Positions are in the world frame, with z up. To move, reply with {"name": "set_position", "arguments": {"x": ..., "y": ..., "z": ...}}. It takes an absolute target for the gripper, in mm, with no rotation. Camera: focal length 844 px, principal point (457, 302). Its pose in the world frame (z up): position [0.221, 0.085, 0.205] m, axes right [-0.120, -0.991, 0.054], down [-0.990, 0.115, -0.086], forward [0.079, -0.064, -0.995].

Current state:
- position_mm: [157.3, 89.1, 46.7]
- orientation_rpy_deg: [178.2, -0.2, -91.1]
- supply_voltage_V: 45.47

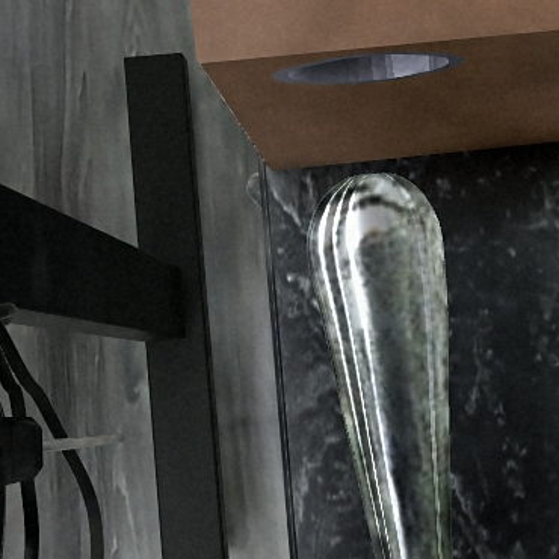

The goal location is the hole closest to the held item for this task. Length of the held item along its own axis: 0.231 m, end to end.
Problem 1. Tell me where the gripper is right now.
[157.3, 89.1, 46.7]
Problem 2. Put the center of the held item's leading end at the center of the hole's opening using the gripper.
{"name": "set_position", "arguments": {"x": 177.7, "y": 87.2, "z": 39.0}}
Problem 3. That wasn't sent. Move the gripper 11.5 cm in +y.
{"name": "set_position", "arguments": {"x": 157.3, "y": 204.1, "z": 46.7}}
